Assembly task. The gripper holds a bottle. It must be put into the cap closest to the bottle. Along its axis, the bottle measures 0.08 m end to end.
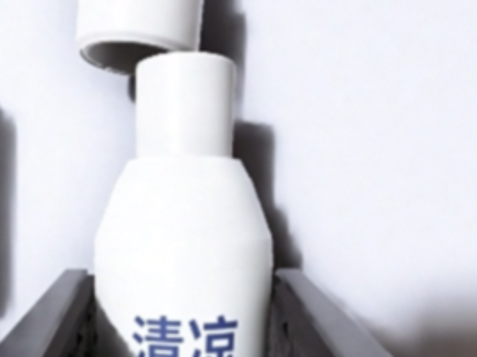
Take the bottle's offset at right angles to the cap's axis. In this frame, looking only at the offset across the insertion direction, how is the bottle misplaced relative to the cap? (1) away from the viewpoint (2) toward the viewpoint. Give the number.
2
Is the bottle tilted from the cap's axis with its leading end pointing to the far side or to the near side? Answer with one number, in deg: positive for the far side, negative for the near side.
-1
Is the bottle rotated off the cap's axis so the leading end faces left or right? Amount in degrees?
left, 6°
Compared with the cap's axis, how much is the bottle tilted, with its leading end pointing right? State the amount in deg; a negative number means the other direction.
-6
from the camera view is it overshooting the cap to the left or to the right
to the right
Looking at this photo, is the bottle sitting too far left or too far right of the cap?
It's sitting too far right.
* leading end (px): [185, 66]
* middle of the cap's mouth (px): [136, 60]
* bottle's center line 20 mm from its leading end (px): [183, 210]
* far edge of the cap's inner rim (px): [137, 74]
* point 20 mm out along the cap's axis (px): [125, 197]
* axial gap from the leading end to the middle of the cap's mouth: 1.3 mm
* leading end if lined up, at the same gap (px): [135, 70]
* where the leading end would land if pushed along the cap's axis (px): [186, 55]
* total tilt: 6°
